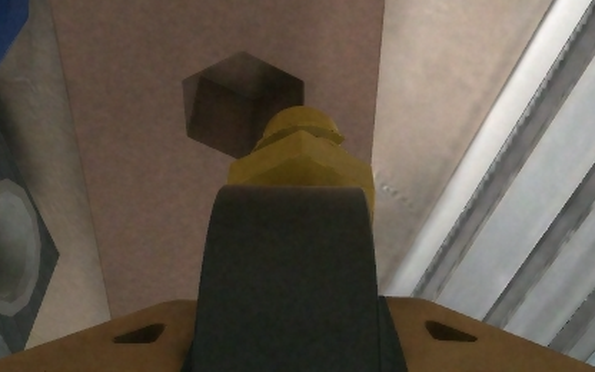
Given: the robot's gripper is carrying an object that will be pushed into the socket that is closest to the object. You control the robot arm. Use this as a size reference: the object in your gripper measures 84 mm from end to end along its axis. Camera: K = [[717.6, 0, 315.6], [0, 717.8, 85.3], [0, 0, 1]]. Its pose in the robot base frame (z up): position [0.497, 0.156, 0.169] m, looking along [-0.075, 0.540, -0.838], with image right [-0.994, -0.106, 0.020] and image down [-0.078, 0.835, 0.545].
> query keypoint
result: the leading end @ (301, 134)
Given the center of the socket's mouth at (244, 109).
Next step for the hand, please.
Swing the object's tail end 6 deg away from the viewer, pivoting on its leading end. Move the object 12 mm to the left and 3 mm away from the viewer. Then guide it straight in.
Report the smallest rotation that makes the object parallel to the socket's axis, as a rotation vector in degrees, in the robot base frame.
[-6, -1, 0]
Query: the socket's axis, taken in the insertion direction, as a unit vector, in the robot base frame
[0.00, 0.00, -1.00]
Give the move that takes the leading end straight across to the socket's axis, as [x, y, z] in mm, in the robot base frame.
[11.9, 3.4, 0.0]
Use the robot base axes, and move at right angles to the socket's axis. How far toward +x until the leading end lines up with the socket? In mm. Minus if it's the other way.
12
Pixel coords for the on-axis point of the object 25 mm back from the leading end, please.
(300, 210)
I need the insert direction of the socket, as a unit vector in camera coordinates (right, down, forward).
[-0.02, -0.54, 0.84]
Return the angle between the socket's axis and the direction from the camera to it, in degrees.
35
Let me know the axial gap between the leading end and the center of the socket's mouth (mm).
12
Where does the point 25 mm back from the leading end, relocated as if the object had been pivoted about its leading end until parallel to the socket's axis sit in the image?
(301, 222)
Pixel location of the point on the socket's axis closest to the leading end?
(240, 143)
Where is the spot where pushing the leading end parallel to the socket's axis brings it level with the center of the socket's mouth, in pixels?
(301, 101)
